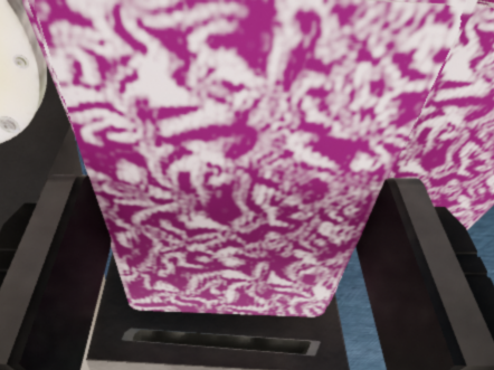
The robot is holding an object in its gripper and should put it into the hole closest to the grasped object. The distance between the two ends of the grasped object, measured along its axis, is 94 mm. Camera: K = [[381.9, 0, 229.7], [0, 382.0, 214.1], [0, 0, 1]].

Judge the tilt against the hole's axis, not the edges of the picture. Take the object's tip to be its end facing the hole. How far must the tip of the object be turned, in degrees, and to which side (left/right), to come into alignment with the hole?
8 degrees, left
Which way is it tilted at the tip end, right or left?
right
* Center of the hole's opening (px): [224, 342]
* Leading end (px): [232, 310]
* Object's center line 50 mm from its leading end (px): [236, 193]
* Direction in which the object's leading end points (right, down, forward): [-0.01, 0.67, 0.75]
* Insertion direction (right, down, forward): [-0.15, 0.63, 0.76]
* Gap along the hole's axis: 18.8 mm
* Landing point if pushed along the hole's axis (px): [223, 334]
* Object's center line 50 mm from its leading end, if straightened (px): [271, 201]
